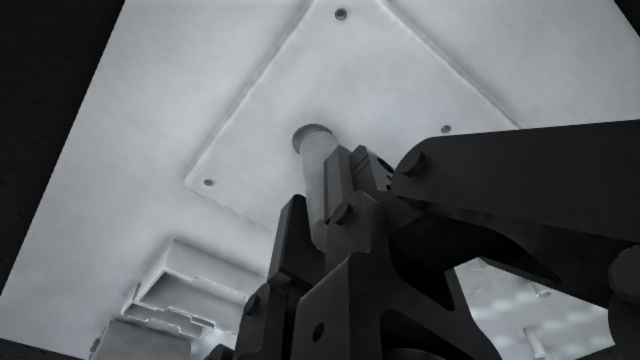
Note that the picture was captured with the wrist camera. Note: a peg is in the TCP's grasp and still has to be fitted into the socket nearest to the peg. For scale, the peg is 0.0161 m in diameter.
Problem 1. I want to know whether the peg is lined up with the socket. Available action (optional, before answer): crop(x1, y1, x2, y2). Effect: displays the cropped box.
crop(280, 80, 380, 180)
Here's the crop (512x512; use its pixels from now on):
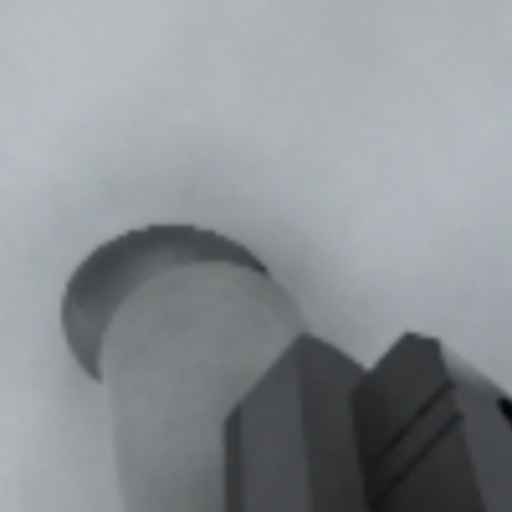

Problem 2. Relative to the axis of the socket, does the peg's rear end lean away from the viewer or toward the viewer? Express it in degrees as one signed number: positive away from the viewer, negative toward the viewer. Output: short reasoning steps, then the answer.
If it were straight, the peg would be seen about 36° from end-on
It's seen about 29° from end-on
Its rear end leans 36 - 29 = 7° toward the viewer, so its leading end points away from the viewer
Final answer: -7

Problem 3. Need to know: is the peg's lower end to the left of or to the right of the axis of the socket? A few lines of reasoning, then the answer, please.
Leading end at (205, 355), socket at (171, 320)
Gap along the axis ≈ 7.8 mm
Pushed straight in, it lands at (204, 296)
Its miss has a component of 33.3 px to the right
Scale that way ≈ 12.67 px/mm
Offset = 33.3 / 12.67 = 2.6 mm
Final answer: Right

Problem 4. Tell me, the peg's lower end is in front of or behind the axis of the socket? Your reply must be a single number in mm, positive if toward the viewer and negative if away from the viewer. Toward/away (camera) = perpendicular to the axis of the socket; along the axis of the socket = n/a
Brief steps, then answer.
Leading end at (205, 355), socket at (171, 320)
Gap along the axis ≈ 7.8 mm
Pushed straight in, it lands at (204, 296)
Its miss has a component of 23.0 px toward the viewer
Scale that way ≈ 10.43 px/mm
Offset = 23.0 / 10.43 = 2.2 mm
Final answer: +2.2
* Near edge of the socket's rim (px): (170, 227)
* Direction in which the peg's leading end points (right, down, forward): [-0.11, -0.55, 0.83]
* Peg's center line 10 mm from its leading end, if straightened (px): (207, 439)
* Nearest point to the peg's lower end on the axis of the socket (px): (171, 379)
